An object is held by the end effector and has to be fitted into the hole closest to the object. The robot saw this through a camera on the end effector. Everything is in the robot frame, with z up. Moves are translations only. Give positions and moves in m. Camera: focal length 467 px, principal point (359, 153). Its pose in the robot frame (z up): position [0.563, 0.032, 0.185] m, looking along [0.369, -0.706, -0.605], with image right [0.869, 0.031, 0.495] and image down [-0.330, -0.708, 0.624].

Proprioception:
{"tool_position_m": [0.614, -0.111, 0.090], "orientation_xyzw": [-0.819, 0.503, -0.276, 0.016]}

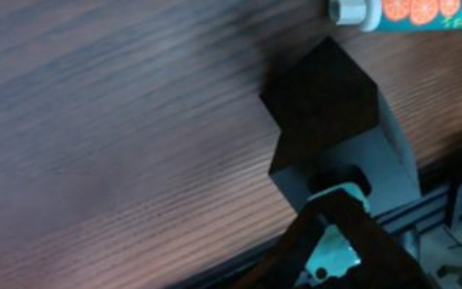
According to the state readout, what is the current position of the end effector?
[0.614, -0.111, 0.090]

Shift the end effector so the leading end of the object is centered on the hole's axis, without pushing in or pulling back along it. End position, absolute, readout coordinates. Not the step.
[0.615, -0.106, 0.089]
